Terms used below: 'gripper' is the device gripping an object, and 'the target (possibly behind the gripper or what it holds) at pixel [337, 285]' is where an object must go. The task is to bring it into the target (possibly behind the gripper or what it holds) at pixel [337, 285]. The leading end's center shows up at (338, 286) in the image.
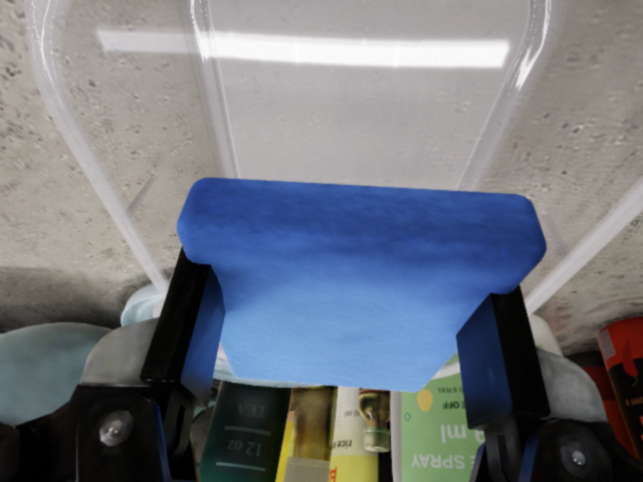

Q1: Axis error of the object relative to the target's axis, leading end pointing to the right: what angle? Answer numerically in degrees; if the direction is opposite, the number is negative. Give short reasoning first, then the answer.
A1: Leading end at (338, 286)
10 mm back along its center line: (336, 317)
If it were straight, that would be at (336, 317)
The difference has a component of 0.6 px to the right
At about 3.55 px/mm, that's 0.6 / 3.55 = 0.2 mm
Its rear end leans asin(0.2 / 10) = 1° that way, so its leading end points to the left
Answer: -1

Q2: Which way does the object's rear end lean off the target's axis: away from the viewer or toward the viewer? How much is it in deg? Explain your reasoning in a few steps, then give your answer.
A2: If it were straight, the object would be seen about 60° from end-on
It's seen about 59° from end-on
Its rear end leans 60 - 59 = 1° toward the viewer, so its leading end points away from the viewer
Answer: 1° toward

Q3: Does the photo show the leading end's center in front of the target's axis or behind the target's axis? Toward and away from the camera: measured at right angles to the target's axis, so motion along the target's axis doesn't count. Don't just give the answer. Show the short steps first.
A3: Leading end at (338, 286), target at (337, 285)
Gap along the axis ≈ 3.8 mm
Pushed straight in, it lands at (339, 275)
Its miss has a component of 10.2 px toward the viewer
Scale that way ≈ 1.66 px/mm
Offset = 10.2 / 1.66 = 6.1 mm
Answer: in front

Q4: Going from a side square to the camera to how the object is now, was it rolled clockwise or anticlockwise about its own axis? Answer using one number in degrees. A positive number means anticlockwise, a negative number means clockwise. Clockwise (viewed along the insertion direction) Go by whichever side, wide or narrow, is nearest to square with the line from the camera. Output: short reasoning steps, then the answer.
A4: Across its leading end, its midline runs from (224, 274) to (452, 298)
Square to the camera, that would run from (226, 278) to (454, 294)
So it's rolled about 4° clockwise
Answer: -4

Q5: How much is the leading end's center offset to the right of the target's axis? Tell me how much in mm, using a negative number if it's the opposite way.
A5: 0.3

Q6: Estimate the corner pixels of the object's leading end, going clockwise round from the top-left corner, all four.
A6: (193, 156), (526, 190), (414, 353), (241, 336)

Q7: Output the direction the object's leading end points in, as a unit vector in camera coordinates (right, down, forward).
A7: [0.08, -0.79, 0.61]

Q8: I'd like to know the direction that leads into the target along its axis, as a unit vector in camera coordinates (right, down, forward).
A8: [0.10, -0.80, 0.59]
